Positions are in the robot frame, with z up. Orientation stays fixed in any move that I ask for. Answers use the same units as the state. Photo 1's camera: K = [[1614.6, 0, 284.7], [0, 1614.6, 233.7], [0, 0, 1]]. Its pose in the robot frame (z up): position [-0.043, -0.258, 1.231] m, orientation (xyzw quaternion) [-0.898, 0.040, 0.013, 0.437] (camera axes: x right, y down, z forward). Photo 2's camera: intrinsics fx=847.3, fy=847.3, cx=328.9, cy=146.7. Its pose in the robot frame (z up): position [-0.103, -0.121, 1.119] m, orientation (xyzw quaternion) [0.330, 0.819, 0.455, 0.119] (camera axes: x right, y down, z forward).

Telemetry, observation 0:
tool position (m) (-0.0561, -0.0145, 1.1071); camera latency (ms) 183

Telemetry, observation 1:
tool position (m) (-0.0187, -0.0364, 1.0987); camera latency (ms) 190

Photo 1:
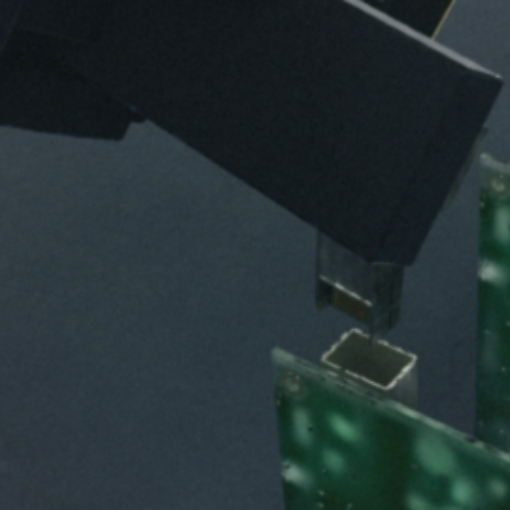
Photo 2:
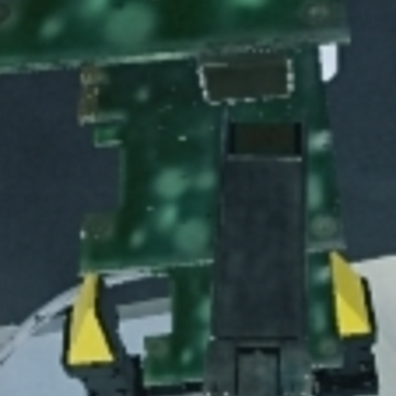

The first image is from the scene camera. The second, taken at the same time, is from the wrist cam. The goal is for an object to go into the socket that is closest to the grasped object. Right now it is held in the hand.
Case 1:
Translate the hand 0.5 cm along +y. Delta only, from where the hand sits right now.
(0.0000, 0.0050, 0.0000)
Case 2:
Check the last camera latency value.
190 ms
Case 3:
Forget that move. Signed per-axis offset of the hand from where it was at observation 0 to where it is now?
(0.0374, -0.0219, -0.0084)
